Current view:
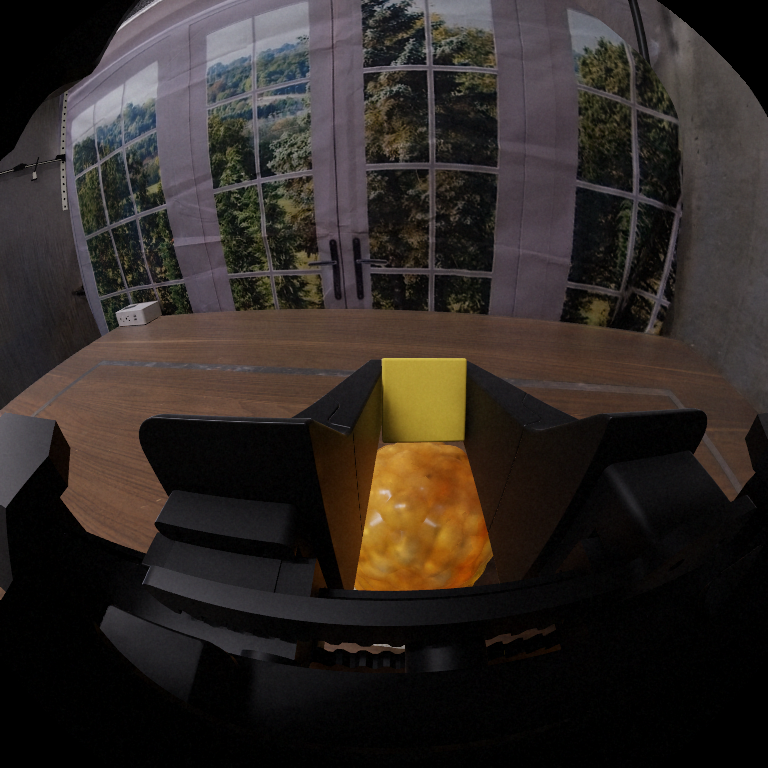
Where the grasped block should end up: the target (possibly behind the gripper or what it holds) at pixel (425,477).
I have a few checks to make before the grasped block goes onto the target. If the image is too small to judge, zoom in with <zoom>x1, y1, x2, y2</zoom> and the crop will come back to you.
<zoom>310, 340, 560, 590</zoom>
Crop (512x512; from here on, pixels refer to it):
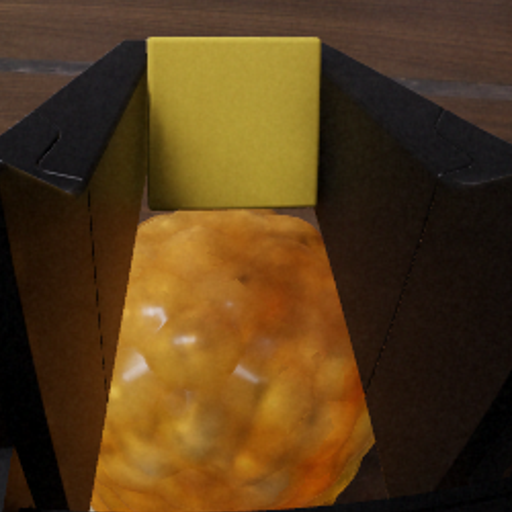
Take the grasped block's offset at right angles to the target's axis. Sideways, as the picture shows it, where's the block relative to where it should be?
Too far left
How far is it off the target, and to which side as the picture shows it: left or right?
3.1 mm to the left
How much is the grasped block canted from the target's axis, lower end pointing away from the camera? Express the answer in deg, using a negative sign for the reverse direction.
-27
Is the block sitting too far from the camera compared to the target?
No
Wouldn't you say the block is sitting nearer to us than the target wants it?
Yes
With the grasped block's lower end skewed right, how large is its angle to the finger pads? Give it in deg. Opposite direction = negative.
0
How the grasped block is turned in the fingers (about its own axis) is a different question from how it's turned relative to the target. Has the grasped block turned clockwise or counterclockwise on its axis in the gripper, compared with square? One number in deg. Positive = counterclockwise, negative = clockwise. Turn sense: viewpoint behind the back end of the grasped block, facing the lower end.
+2
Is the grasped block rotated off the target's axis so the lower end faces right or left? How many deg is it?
right, 2°
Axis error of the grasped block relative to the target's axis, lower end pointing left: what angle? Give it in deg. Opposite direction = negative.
-2
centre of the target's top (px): (235, 281)
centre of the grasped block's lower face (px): (224, 191)
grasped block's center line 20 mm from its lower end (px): (225, 66)
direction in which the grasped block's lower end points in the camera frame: [0.00, 1.00, 0.07]
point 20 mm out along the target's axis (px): (241, 207)
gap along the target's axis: 31.3 mm
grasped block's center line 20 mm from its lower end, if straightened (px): (228, 84)
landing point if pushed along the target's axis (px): (217, 315)
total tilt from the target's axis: 27°
